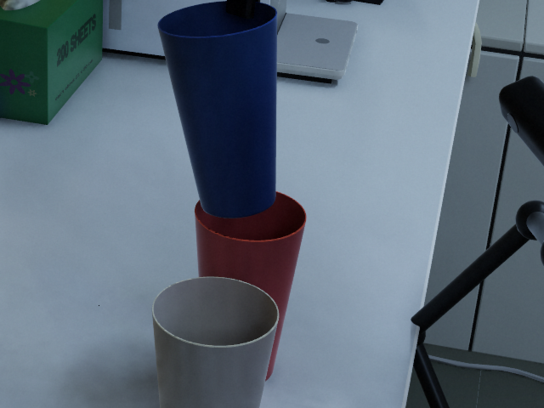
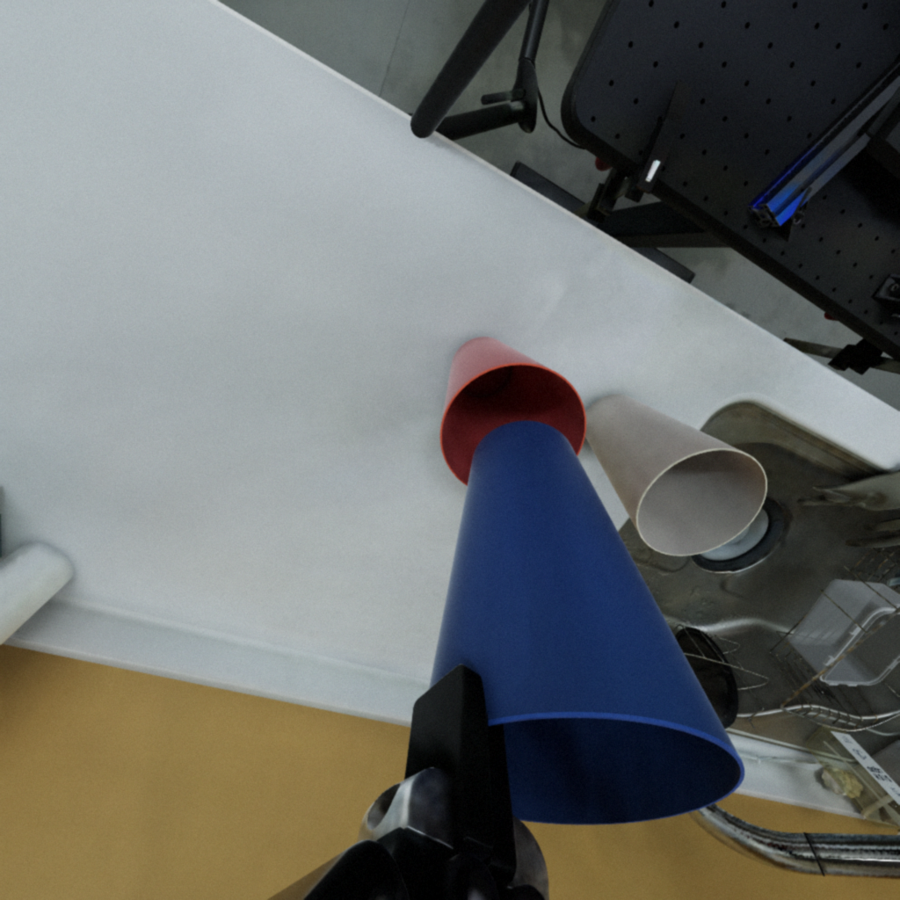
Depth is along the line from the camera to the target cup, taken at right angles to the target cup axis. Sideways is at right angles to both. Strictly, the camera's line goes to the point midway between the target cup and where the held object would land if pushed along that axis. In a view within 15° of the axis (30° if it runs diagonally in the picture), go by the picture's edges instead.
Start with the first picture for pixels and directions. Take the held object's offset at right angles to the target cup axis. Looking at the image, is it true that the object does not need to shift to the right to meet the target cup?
No

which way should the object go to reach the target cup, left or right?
right

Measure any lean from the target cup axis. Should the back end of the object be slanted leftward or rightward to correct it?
It should be slanted rightward.

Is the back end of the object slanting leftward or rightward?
It slants leftward.

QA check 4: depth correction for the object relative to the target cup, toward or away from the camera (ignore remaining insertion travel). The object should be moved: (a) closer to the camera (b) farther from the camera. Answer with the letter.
b

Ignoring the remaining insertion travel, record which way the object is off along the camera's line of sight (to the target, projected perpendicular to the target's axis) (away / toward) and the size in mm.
Toward, 7 mm

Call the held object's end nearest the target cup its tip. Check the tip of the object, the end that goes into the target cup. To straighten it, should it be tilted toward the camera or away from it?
Away from it
